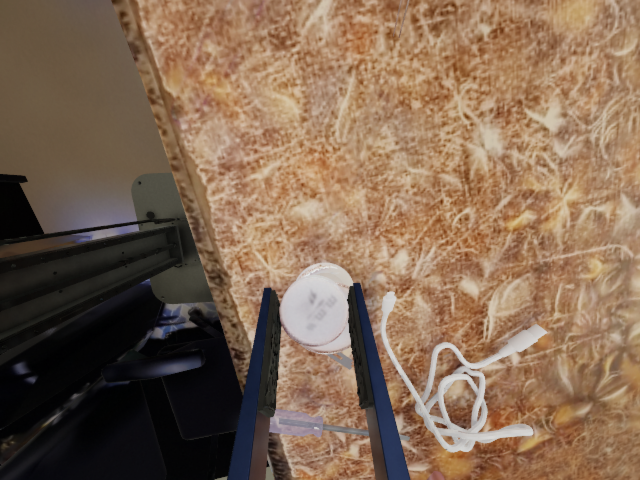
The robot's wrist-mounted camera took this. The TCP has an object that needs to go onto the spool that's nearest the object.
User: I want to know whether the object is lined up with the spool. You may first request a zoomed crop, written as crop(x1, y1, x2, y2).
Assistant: crop(180, 170, 400, 390)
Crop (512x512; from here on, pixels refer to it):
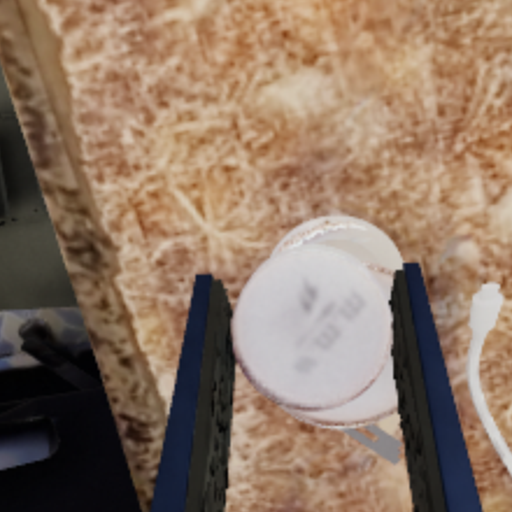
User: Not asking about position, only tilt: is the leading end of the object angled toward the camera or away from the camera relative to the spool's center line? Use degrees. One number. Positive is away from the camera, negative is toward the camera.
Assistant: 10
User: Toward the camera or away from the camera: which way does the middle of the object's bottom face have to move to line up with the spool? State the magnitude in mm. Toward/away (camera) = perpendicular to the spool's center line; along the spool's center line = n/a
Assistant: away, 15 mm
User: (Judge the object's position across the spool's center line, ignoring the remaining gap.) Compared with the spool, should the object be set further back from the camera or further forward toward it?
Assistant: Further back
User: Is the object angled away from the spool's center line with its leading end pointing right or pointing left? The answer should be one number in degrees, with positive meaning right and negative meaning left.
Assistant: 1
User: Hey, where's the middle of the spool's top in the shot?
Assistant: (345, 348)
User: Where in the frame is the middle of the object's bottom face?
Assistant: (312, 318)
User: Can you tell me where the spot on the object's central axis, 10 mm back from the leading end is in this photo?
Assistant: (312, 332)
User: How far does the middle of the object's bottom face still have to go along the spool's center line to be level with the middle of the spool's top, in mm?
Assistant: 8 mm
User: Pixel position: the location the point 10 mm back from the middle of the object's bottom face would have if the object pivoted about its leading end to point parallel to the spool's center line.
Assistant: (313, 339)
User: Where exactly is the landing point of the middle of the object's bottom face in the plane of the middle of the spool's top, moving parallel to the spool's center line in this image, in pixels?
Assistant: (312, 304)
